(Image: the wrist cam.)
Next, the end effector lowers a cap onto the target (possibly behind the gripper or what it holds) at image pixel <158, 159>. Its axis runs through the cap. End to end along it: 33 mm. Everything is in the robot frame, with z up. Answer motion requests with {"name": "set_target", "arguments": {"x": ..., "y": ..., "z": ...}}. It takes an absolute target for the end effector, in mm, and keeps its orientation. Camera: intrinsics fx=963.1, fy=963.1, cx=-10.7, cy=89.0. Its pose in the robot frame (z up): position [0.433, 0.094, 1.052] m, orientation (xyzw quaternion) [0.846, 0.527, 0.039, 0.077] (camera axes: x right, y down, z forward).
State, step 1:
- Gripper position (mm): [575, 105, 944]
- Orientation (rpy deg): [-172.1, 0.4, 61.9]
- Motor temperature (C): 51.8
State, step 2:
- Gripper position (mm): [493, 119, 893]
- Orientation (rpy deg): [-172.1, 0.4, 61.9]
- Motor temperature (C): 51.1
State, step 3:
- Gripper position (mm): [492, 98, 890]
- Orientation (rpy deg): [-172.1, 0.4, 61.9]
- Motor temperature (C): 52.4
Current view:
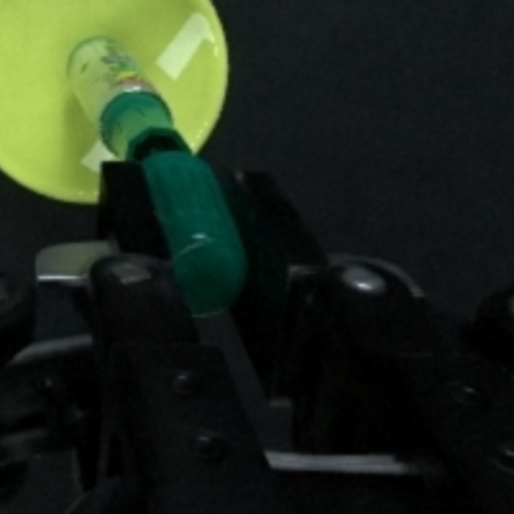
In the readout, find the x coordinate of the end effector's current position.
492
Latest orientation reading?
[-172.1, 0.4, 61.9]
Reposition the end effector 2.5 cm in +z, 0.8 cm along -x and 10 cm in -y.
{"name": "set_target", "arguments": {"x": 484, "y": -2, "z": 915}}
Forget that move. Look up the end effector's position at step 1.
[575, 105, 944]
